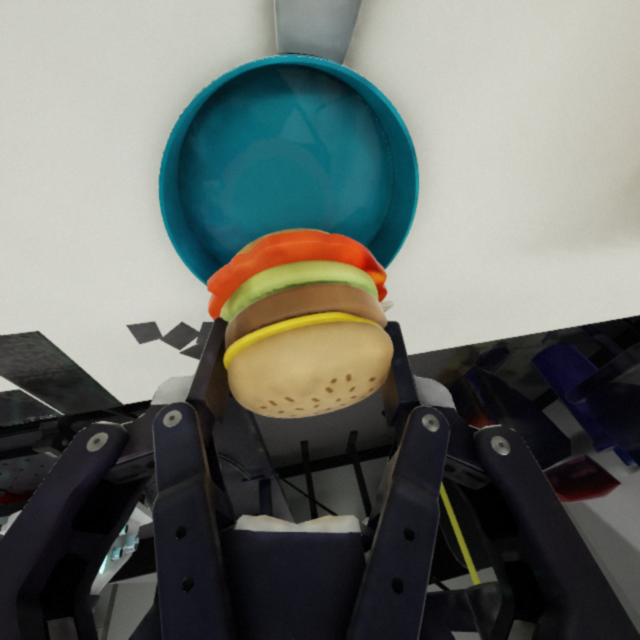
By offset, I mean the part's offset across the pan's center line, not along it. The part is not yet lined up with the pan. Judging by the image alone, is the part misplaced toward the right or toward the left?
Toward the left
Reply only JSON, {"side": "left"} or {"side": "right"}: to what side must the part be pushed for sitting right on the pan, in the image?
{"side": "right"}
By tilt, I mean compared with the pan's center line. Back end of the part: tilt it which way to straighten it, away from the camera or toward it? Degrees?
Toward the camera, 14°
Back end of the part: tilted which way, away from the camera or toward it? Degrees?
Away from the camera, 14°
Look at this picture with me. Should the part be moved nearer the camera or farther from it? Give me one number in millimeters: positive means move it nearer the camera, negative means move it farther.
+17 mm
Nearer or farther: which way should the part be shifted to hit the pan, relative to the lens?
Nearer
